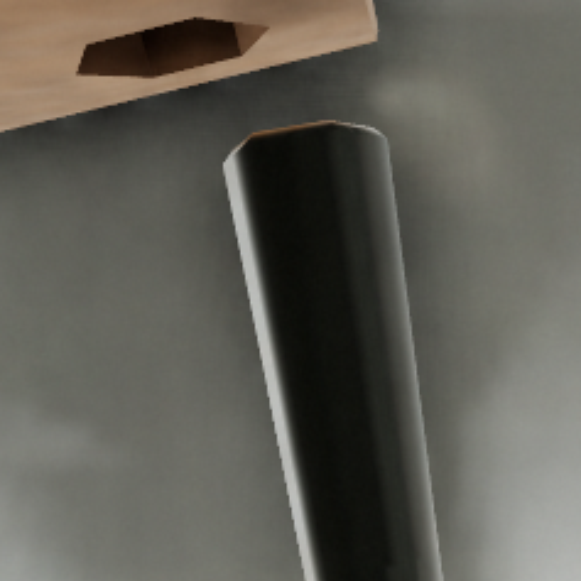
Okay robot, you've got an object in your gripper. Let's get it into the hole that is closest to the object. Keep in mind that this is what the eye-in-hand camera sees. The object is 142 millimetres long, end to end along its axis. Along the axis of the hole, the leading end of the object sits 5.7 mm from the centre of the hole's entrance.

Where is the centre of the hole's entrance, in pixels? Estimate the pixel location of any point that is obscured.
(172, 51)

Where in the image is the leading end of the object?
(302, 138)

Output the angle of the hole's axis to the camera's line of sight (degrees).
78°

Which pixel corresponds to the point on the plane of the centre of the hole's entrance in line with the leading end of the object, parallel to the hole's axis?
(273, 9)

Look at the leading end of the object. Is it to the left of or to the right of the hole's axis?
right

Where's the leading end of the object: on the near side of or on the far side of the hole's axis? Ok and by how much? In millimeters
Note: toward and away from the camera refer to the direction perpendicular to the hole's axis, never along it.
near side, 4.2 mm

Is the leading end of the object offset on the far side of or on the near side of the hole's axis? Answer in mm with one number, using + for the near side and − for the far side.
+4.2

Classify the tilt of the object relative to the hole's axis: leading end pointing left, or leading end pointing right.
right

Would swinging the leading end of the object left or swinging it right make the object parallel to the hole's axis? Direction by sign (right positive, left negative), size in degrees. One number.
-4

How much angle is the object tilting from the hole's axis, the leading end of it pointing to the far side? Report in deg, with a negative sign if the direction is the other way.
+4

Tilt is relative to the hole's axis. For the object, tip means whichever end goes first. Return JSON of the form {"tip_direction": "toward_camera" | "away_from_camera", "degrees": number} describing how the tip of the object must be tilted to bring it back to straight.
{"tip_direction": "toward_camera", "degrees": 4}
